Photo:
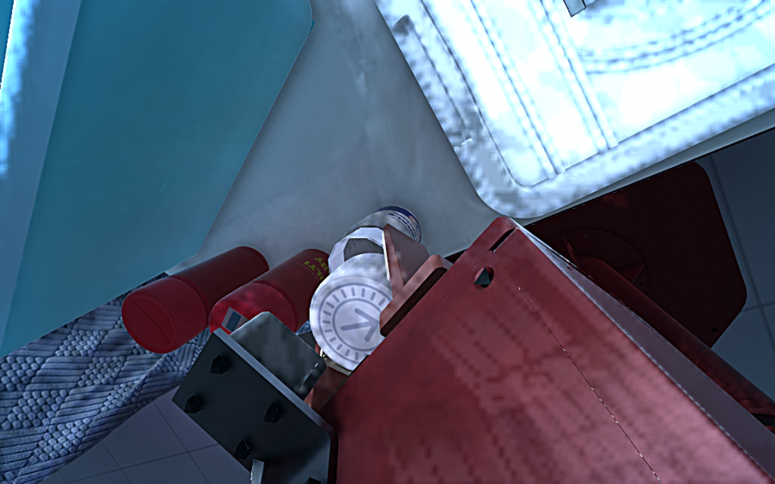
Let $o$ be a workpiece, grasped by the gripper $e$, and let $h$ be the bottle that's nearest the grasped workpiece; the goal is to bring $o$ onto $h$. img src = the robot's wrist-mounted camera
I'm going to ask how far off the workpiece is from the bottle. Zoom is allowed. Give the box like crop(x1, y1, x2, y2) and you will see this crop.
crop(270, 150, 520, 400)
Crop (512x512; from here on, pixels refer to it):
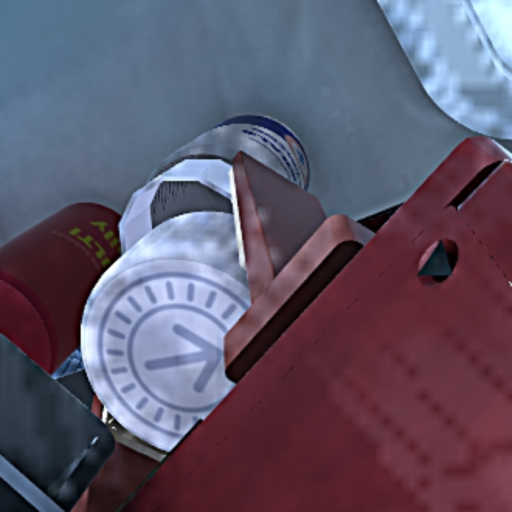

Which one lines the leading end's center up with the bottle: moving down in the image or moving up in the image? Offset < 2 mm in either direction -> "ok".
up

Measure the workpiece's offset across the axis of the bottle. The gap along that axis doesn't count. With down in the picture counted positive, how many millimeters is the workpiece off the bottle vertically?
2.6 mm

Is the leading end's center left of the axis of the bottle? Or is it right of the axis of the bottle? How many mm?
17.5 mm right

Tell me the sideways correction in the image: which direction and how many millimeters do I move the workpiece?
Left, 17.5 mm
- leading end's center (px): (216, 308)
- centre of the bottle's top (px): (186, 244)
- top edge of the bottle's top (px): (184, 174)
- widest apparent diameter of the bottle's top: 144 px
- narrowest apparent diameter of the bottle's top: 127 px
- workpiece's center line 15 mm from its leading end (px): (197, 338)
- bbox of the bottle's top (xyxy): [119, 175, 256, 310]
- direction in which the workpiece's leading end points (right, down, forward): [0.24, -0.25, 0.94]
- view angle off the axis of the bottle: 28 degrees
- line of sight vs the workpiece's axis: 30 degrees
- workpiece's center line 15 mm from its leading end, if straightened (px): (197, 340)
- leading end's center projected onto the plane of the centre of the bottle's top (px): (247, 258)
